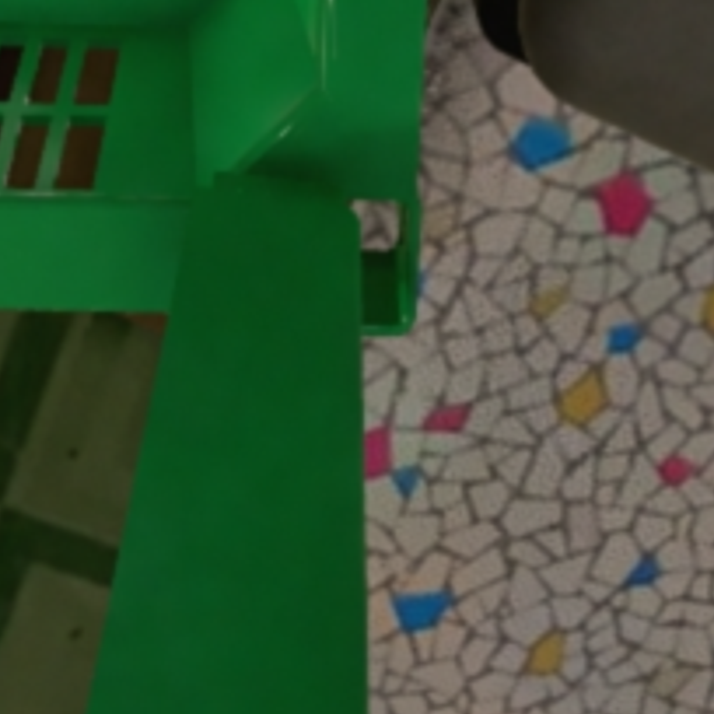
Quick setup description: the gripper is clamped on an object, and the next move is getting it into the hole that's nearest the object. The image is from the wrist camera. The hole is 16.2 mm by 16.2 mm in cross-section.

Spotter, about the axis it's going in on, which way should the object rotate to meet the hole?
Counterclockwise
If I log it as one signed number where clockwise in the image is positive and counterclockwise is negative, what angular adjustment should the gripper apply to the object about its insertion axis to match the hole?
-5°
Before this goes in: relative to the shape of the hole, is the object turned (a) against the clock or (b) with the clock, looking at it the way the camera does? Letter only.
b
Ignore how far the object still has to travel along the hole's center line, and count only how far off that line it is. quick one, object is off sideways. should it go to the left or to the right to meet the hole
to the right
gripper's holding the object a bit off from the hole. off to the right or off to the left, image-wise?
to the left
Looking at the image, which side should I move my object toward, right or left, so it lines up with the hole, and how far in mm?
Right, 8.2 mm
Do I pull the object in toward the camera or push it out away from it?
Push it out away from the camera, 3.6 mm.
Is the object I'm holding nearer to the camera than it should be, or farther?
It's nearer than it should be.
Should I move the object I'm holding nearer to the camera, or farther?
I should move it farther.
